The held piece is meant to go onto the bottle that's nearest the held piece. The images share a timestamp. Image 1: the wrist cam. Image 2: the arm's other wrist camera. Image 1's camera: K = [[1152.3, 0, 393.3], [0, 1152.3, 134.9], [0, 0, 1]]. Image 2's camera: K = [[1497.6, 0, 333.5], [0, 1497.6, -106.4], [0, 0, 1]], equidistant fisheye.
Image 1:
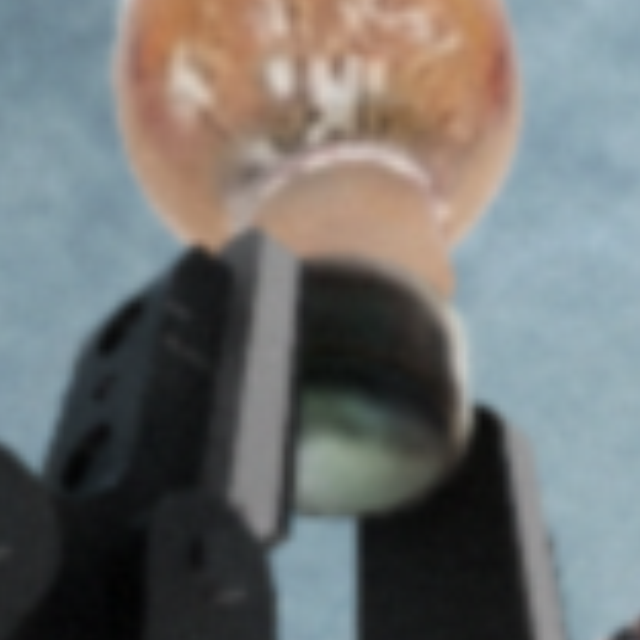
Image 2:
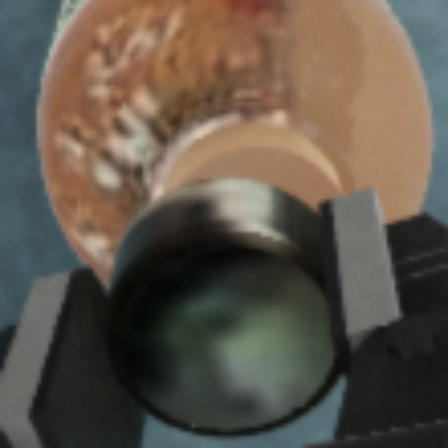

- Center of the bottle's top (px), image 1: (353, 295)
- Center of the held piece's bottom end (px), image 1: (338, 344)
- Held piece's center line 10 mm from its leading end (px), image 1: (333, 410)
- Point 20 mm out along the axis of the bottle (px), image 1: (372, 415)
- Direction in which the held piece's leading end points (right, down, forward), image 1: [0.01, -0.59, 0.80]
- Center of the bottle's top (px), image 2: (255, 240)
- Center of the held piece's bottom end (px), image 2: (229, 282)
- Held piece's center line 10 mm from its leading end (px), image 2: (230, 323)
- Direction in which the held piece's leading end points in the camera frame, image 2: [-0.07, -0.26, 0.96]
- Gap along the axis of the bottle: 11.5 mm
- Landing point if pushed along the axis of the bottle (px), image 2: (224, 250)
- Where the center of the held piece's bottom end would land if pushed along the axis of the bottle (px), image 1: (329, 278)
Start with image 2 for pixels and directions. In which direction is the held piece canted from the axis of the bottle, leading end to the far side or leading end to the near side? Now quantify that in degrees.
Near side, 8 degrees
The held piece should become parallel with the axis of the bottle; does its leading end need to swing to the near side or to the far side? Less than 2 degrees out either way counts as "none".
Far side
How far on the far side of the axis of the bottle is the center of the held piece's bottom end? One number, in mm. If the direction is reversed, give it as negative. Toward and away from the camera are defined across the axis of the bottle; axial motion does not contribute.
0.7
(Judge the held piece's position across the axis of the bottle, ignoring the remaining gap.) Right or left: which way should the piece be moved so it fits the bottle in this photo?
right
